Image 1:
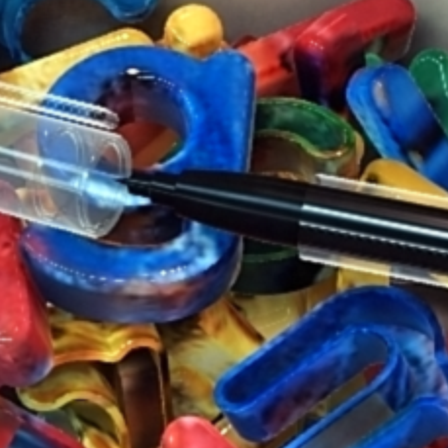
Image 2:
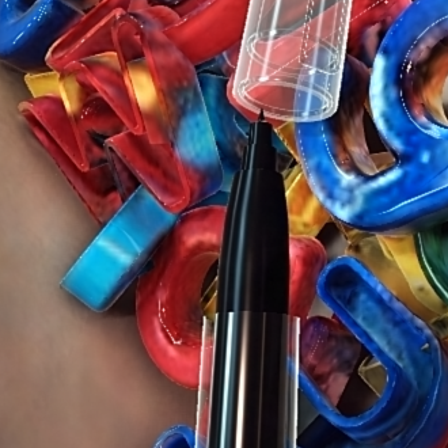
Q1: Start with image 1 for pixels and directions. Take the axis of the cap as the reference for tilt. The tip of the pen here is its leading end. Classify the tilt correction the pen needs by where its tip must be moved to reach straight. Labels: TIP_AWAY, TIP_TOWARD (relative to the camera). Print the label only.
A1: TIP_AWAY
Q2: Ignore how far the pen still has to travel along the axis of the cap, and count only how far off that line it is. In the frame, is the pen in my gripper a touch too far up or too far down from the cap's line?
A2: up
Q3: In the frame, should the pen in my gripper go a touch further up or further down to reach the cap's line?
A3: down
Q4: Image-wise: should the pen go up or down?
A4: Down
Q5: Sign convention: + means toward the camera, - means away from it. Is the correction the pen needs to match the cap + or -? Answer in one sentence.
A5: The correction is -.
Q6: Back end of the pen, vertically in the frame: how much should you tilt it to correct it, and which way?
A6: 4°, down
